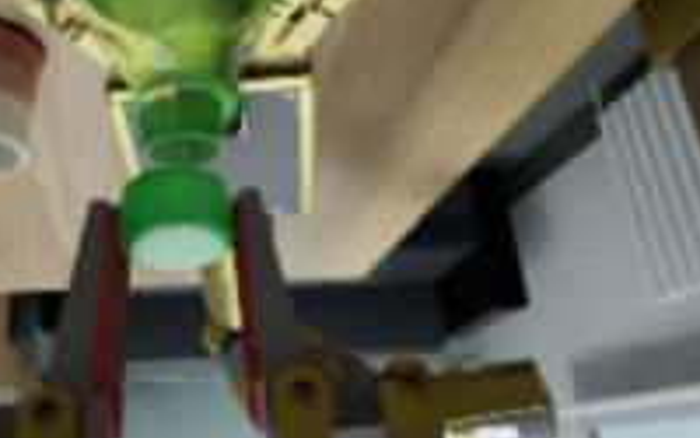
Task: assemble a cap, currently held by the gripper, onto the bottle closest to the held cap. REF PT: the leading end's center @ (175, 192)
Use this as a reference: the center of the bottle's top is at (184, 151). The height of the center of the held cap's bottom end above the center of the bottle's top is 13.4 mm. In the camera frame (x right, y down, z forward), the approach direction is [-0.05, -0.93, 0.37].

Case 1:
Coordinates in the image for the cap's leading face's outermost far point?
(176, 217)
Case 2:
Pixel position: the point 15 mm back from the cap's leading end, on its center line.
(177, 242)
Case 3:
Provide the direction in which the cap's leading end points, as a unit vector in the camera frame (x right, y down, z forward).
[-0.06, -0.86, 0.51]
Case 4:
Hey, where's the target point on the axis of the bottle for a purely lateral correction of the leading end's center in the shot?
(186, 196)
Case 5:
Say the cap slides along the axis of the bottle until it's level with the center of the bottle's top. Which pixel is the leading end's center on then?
(173, 147)
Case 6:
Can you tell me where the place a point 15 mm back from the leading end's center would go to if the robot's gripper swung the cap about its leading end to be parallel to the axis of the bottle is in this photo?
(176, 246)
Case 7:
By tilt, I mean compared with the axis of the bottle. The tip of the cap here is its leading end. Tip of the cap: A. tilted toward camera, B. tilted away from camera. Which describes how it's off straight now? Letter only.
B
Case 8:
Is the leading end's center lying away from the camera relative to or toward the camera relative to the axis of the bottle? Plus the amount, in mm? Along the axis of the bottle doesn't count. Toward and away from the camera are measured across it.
Can't tell exactly from this view: somewhere between 5.0 mm toward and 5.0 mm away. I'd look again from closer, or from another side.
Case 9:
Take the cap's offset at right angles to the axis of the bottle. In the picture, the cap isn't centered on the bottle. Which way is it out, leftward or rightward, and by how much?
Leftward, 2.9 mm
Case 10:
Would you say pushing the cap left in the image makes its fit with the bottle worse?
Yes
